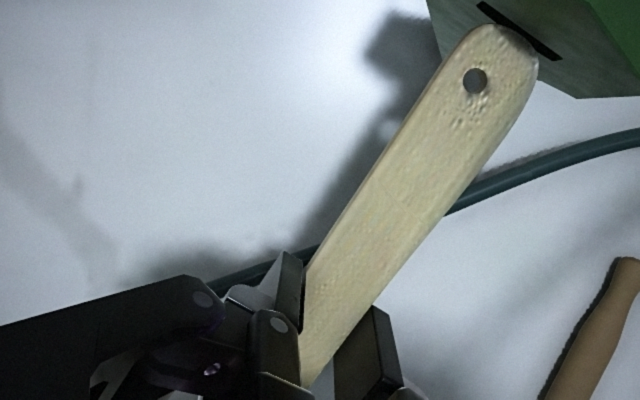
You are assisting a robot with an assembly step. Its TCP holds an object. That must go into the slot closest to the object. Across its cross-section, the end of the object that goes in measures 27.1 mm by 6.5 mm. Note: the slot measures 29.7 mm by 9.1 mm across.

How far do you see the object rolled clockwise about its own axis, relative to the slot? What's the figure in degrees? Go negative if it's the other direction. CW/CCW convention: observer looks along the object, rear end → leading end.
5
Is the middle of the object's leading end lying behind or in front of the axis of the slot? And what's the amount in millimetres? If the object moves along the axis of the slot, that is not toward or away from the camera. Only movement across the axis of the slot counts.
4.4 mm in front
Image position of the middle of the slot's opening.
[518, 32]
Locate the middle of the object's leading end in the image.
[517, 35]
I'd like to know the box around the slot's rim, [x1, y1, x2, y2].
[476, 1, 562, 61]
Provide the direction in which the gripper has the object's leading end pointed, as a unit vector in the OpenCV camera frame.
[0.55, -0.82, -0.13]
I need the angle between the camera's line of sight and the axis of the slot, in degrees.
73
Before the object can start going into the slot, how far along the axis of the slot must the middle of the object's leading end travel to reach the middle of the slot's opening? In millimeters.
2.2 mm
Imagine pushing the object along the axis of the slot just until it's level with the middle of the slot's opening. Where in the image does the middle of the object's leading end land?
[521, 28]
